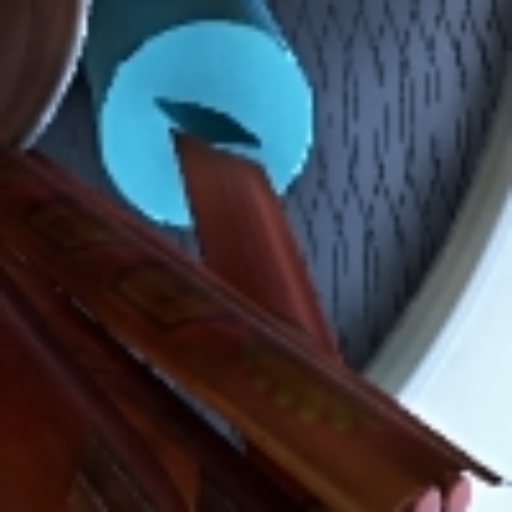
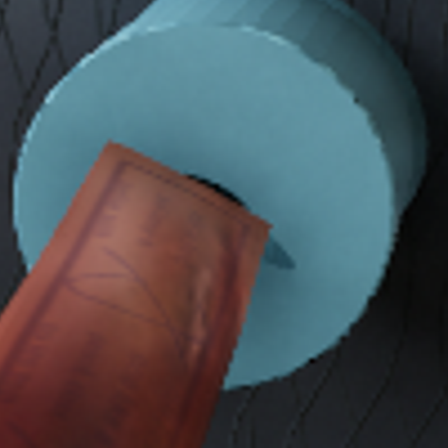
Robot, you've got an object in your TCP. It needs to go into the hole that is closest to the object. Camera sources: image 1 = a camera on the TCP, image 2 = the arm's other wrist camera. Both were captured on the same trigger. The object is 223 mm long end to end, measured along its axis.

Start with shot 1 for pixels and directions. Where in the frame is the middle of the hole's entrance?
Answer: [206, 124]

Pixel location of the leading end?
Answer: [214, 144]

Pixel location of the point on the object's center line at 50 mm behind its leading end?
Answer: [243, 235]

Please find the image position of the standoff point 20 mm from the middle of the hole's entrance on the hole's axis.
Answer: [219, 162]

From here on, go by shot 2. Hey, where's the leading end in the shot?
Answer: [191, 180]

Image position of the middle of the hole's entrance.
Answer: [202, 209]

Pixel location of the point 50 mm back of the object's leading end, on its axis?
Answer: [141, 292]

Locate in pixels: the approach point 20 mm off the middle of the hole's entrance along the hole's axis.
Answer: [181, 240]

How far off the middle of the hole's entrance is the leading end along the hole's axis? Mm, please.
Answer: Can't tell exactly from this far: probably 0 to 28 mm. A closer look would help.

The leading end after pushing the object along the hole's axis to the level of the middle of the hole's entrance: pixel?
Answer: [192, 178]

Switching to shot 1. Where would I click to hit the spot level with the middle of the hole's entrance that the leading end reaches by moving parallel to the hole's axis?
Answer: [213, 141]

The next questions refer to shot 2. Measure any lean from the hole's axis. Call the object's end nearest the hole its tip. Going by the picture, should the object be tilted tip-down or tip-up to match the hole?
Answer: tip-down

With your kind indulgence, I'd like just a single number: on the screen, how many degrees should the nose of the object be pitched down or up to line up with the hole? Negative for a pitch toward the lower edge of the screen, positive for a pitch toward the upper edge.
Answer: -5°

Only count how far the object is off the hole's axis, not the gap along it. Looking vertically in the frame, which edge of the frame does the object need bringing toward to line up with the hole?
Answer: The bottom edge

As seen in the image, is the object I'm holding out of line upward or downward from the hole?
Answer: upward

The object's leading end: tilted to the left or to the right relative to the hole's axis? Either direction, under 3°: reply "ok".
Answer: ok

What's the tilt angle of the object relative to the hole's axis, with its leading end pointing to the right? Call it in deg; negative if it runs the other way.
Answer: -1
